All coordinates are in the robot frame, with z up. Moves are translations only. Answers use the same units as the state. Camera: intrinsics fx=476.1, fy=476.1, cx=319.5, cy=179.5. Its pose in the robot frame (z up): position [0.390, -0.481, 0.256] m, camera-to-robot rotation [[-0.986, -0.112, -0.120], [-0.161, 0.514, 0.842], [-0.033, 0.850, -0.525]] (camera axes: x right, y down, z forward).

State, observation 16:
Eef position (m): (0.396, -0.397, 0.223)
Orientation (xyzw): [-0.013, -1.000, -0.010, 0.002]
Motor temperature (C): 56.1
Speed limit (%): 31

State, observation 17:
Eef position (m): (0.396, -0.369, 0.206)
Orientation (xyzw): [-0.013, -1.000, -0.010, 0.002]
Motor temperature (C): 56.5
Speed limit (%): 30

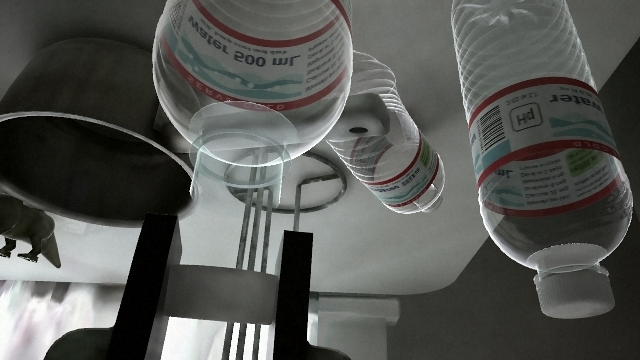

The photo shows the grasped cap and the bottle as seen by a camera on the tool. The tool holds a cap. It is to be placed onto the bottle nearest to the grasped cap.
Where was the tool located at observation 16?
(0.396, -0.397, 0.223)

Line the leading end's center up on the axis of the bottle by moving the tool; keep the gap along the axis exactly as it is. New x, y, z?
(0.396, -0.369, 0.206)

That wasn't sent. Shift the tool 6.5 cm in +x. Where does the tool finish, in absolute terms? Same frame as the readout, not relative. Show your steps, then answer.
Now at (0.396, -0.369, 0.206)
Move by (0.065, 0.000, 0.000)
x: 0.396 + 0.065 = 0.461
y: -0.369 + 0.000 = -0.369
z: 0.206 + 0.000 = 0.206
Answer: (0.461, -0.369, 0.206)
